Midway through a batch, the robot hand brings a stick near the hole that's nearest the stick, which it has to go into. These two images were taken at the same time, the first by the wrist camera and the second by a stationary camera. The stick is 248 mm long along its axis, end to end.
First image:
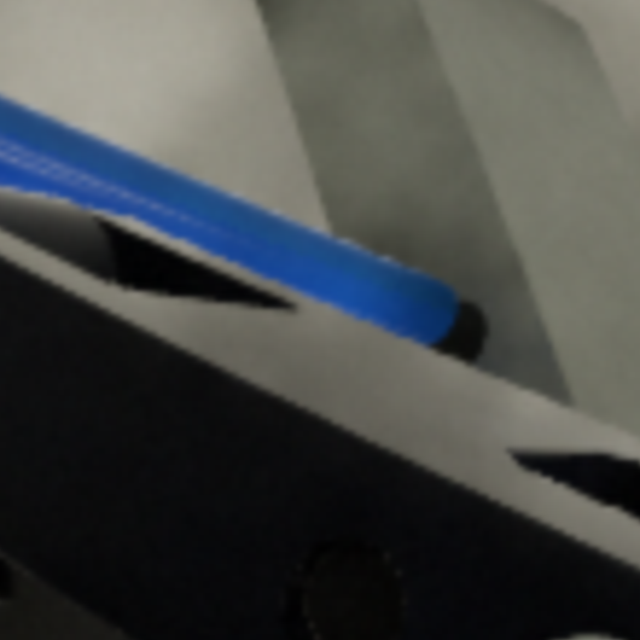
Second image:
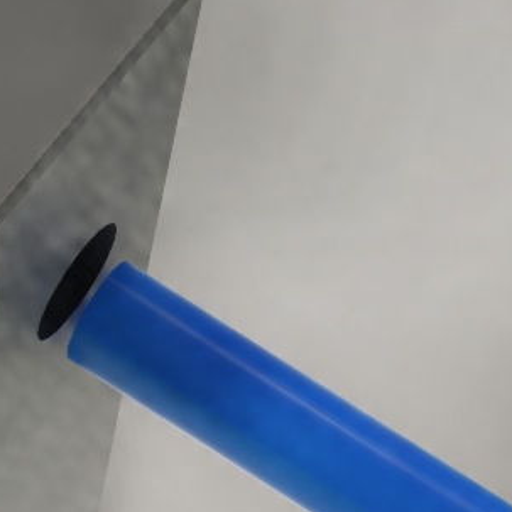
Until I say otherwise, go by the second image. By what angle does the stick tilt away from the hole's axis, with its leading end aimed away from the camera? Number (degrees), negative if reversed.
1
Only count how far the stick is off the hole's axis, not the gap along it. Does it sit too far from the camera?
Yes.
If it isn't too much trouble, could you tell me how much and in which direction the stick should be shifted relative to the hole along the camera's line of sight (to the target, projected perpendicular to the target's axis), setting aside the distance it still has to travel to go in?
3.8 mm toward the camera
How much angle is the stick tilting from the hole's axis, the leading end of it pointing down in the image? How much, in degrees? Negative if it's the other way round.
-1
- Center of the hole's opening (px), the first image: (453, 338)
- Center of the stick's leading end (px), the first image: (430, 313)
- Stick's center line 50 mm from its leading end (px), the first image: (132, 191)
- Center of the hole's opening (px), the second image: (77, 282)
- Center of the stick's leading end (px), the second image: (96, 308)
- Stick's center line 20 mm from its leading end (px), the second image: (333, 462)
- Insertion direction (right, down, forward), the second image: [-0.84, -0.54, 0.08]
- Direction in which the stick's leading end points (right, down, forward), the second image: [-0.83, -0.55, 0.10]
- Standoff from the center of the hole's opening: 1.3 mm
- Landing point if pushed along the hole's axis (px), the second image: (81, 299)
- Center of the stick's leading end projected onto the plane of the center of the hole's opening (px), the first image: (437, 316)
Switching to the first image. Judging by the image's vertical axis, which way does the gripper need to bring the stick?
Down
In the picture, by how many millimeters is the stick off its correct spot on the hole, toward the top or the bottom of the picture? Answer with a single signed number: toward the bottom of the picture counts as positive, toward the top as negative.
-1.8 mm
